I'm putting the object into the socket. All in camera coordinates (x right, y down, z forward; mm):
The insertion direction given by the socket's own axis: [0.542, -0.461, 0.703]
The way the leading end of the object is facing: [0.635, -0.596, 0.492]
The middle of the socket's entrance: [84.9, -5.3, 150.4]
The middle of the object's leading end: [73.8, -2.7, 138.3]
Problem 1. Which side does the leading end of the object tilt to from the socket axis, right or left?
Right
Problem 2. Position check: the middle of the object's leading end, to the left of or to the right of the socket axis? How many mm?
3.0 mm left
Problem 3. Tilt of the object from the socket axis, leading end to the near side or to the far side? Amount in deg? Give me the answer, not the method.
13° to the near side
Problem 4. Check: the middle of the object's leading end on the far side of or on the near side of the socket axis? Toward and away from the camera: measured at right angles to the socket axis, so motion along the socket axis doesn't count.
Near side
